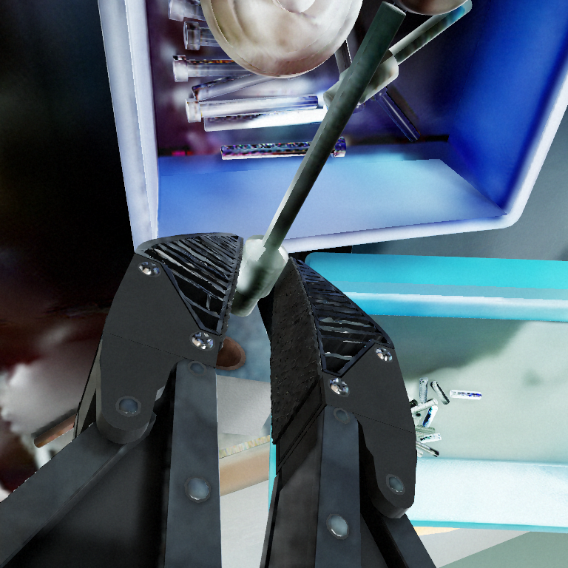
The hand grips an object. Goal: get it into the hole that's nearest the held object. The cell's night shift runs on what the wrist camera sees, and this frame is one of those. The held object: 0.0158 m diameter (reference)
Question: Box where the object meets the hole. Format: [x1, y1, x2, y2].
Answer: [120, 180, 360, 420]
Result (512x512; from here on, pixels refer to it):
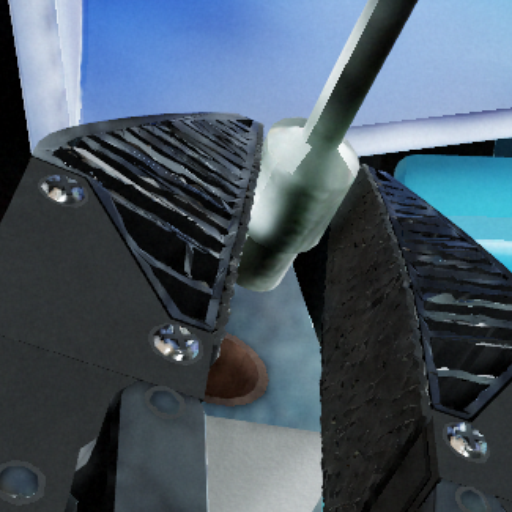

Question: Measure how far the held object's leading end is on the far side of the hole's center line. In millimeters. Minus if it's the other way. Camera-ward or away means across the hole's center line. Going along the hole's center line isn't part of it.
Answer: 3.3

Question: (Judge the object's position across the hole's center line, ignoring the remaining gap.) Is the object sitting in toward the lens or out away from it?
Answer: out

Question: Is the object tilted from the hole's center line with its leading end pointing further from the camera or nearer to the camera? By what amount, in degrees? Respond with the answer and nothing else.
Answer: Further, 16°

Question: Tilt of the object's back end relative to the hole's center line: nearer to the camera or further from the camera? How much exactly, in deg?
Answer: Nearer, 16°

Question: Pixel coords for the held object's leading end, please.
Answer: (253, 267)

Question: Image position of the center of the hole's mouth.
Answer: (210, 362)

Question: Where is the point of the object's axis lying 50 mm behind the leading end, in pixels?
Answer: (362, 57)

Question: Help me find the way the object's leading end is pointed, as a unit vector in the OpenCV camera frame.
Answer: [-0.39, 0.65, 0.65]

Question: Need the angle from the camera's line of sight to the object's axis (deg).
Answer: 44°

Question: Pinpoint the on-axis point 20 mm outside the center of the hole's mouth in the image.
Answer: (249, 278)

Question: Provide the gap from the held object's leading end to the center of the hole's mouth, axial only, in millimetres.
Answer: 20.5 mm

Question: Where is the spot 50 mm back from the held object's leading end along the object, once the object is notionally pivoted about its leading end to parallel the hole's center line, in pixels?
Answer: (366, 19)

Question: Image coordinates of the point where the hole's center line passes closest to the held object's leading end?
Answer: (250, 276)

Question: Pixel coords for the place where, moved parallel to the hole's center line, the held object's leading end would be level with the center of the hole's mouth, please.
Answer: (214, 352)
